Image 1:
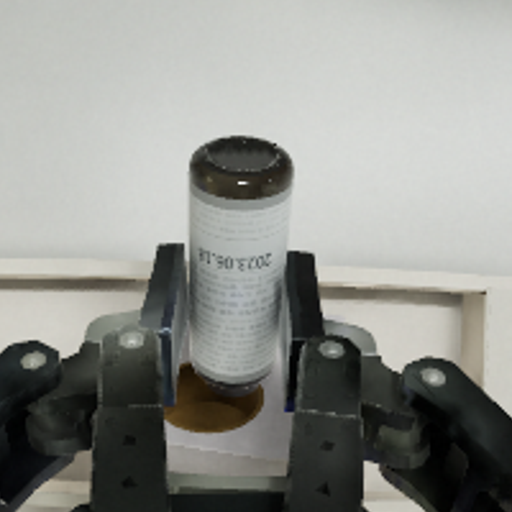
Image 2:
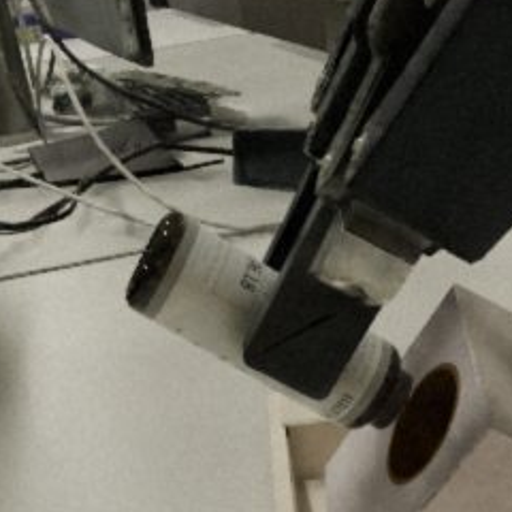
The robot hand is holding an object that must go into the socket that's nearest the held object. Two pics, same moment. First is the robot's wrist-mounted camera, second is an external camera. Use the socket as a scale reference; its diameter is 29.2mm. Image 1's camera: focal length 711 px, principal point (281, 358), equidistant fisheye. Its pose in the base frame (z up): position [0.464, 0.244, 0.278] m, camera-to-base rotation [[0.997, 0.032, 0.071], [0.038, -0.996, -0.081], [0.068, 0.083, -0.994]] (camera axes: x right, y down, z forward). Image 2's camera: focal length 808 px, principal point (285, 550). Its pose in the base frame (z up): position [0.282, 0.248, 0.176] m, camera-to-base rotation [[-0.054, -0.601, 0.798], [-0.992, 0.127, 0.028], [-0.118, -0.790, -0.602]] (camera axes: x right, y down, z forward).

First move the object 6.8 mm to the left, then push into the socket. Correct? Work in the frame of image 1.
No. Tilt the object's back end 6 degrees further from the camera, pivoting on its leading end. Then make that move, and slide it straight in.
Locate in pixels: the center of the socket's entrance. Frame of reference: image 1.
(208, 394)
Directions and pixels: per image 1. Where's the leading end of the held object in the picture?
(232, 376)
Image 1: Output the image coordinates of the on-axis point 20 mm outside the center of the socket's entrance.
(208, 338)
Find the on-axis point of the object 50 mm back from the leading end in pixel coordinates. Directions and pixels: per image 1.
(238, 226)
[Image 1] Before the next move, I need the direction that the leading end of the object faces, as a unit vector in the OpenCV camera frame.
[-0.07, 0.72, 0.69]
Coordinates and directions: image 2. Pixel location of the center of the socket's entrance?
(421, 424)
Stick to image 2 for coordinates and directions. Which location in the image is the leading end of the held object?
(392, 401)
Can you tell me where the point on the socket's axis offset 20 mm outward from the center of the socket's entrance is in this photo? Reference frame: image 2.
(351, 393)
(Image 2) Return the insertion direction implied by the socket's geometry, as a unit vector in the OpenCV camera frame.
[0.89, 0.33, 0.31]
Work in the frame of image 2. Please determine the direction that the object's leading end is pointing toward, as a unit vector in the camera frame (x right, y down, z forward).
[0.84, 0.40, 0.36]
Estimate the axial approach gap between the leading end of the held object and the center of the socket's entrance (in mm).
7.0 mm
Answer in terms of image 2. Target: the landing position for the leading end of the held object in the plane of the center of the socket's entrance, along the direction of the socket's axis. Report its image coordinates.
(416, 411)
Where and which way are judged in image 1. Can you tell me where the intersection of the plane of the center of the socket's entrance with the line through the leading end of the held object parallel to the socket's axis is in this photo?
(232, 395)
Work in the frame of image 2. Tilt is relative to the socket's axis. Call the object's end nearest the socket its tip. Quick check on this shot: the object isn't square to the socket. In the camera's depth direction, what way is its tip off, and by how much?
Away from the camera, 2°
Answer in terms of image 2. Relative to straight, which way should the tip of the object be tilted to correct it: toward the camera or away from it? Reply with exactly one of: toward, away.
toward
